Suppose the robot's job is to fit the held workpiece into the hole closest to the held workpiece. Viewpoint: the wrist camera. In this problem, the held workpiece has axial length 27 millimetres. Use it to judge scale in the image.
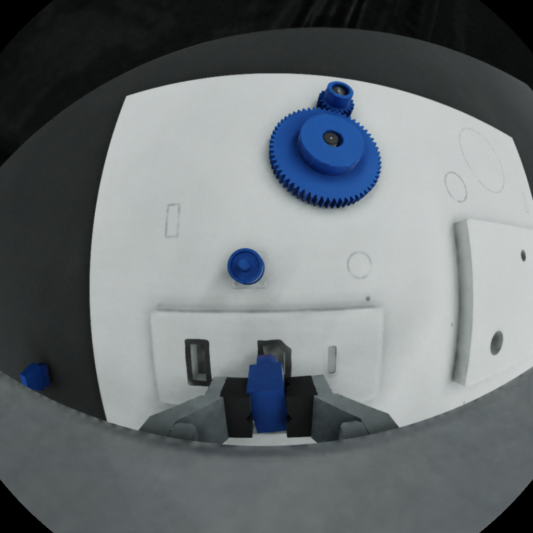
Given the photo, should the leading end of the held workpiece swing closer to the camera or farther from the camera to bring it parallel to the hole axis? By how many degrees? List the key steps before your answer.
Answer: Leading end at (269, 370)
20 mm back along its center line: (269, 400)
If it were straight, that would be at (269, 389)
The difference has a component of 12.1 px farther from the camera
At about 2.39 px/mm, that's 12.1 / 2.39 = 5.1 mm
Its back end leans asin(5.1 / 20) = 15° that way, so its leading end points closer to the camera
So: 15° farther
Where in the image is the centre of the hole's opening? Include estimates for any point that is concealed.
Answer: (274, 364)
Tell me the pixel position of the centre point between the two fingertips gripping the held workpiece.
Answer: (269, 391)
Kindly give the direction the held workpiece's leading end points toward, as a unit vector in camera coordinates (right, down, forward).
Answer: [0.01, -0.17, 0.99]
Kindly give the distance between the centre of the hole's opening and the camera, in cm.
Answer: 11.3 cm
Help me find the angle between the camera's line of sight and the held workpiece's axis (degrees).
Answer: 35
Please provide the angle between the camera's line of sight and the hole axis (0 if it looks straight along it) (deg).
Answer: 19
